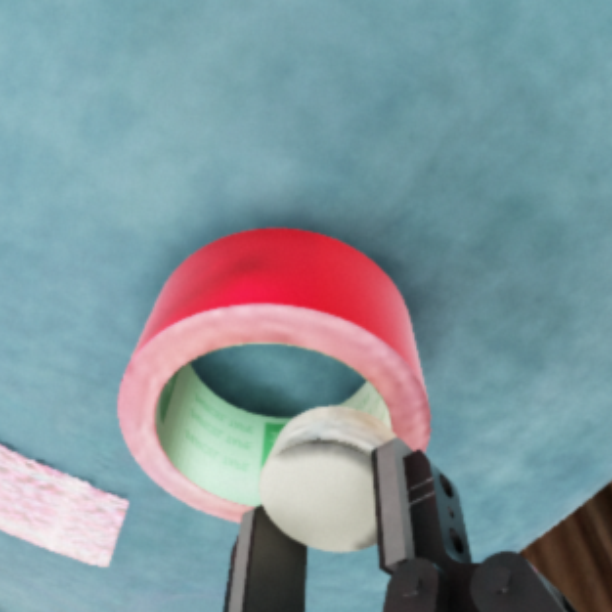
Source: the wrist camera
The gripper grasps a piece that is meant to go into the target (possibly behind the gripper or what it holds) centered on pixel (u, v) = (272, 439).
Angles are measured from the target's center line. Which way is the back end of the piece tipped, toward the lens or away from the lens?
Toward the lens
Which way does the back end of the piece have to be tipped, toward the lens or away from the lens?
Away from the lens
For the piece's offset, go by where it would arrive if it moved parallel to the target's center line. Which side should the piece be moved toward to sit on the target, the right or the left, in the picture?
left
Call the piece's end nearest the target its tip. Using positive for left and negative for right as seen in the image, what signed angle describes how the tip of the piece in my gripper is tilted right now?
-12.1°
